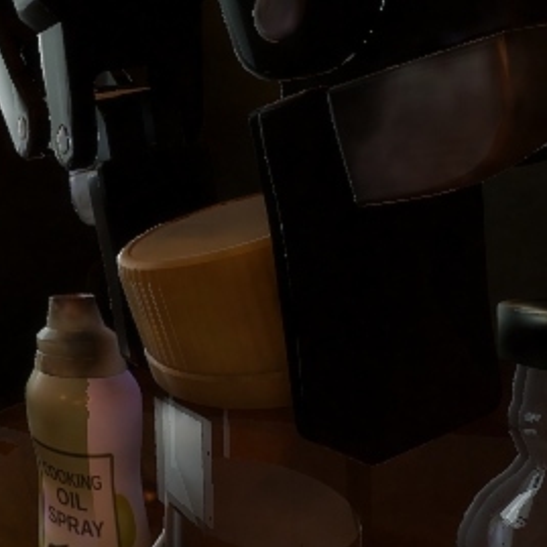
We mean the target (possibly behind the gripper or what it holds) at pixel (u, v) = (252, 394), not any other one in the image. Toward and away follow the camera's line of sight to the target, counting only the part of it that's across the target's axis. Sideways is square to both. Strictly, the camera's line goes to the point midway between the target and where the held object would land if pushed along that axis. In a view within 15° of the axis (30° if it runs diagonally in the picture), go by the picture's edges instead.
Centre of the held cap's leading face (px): (264, 345)
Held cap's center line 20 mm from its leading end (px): (226, 221)
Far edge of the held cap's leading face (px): (256, 303)
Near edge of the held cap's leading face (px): (275, 409)
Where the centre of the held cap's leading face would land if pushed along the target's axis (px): (265, 390)
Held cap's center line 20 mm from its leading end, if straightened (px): (260, 212)
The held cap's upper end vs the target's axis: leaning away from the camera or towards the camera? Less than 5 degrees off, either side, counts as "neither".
Towards
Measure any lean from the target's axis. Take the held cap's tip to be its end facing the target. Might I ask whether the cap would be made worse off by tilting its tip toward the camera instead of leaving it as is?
No
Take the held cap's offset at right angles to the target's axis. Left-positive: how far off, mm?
-1.7 mm
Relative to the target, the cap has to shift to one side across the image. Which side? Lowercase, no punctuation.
left
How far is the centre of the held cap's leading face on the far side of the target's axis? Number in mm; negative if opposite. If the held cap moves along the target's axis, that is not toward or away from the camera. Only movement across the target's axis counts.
2.4
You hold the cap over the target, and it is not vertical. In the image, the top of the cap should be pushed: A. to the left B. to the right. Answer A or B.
B
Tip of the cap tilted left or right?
Right
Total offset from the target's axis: 3.0 mm
